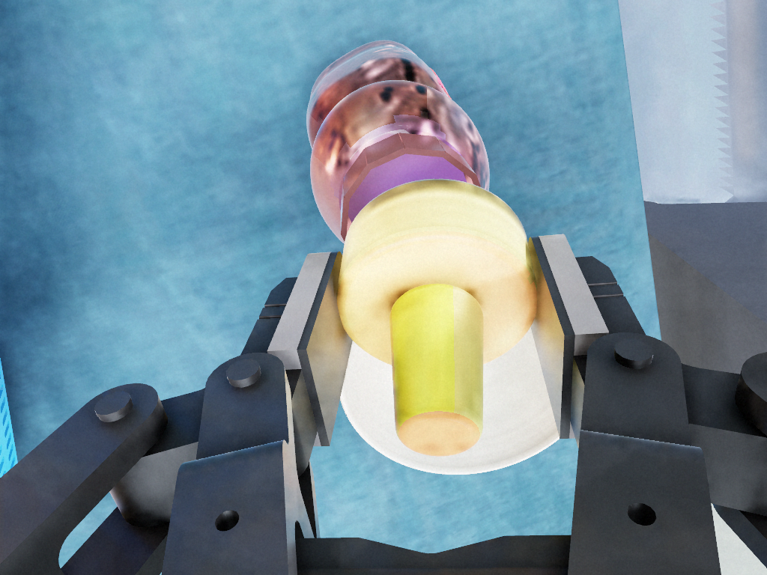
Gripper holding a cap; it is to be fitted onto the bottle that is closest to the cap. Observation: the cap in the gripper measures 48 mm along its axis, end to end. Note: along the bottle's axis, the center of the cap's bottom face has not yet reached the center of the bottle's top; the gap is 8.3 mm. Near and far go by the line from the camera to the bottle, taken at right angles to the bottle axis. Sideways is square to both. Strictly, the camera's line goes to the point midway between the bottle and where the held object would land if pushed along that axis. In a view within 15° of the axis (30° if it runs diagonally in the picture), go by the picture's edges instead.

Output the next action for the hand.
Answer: Tilt the cap's rear end 12° right and 13° toward the camera, pivoting on its leading end. Shift the cap 1.9 mm left and 5.4 mm toward the camera. Then push it straight on.
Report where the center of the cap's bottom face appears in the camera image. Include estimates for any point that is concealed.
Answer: [434, 252]
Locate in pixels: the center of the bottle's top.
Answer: [414, 221]
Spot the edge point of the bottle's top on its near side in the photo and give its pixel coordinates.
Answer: [389, 152]
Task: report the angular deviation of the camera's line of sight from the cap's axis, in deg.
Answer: 40°
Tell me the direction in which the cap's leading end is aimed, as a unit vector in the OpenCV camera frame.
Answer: [0.05, -0.68, 0.73]
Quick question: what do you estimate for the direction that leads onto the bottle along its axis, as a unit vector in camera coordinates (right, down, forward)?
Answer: [-0.07, -0.45, 0.89]
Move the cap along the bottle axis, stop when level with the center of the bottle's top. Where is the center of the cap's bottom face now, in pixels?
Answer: [429, 238]
